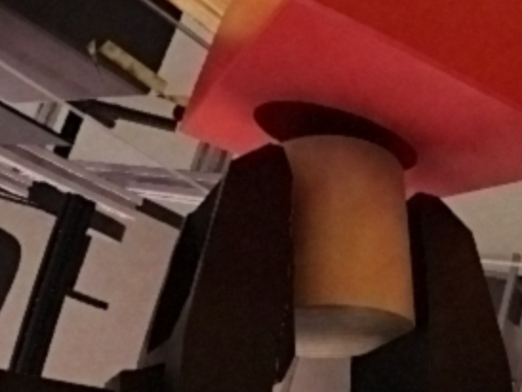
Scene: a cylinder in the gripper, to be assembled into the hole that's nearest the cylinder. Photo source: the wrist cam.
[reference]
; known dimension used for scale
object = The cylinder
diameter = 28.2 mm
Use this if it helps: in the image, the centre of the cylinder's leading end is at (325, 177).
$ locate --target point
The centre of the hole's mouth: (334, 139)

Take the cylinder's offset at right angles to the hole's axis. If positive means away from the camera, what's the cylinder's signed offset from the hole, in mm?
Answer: +2.1 mm

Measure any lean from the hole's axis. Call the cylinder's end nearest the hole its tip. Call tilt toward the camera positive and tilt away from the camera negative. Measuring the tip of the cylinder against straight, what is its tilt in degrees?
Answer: -18°

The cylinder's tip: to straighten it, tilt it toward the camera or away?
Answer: Toward, by 18°.

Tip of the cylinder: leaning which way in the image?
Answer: Left

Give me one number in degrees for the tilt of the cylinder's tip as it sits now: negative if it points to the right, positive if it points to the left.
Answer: +15°
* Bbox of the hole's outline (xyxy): [253, 100, 417, 172]
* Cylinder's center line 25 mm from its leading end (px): (327, 309)
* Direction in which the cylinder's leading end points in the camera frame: [-0.02, -0.85, 0.52]
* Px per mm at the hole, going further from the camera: 1.7
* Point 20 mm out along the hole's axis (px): (302, 245)
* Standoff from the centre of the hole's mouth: 6.7 mm
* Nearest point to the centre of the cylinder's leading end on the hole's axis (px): (324, 174)
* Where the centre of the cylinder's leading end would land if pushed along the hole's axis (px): (335, 143)
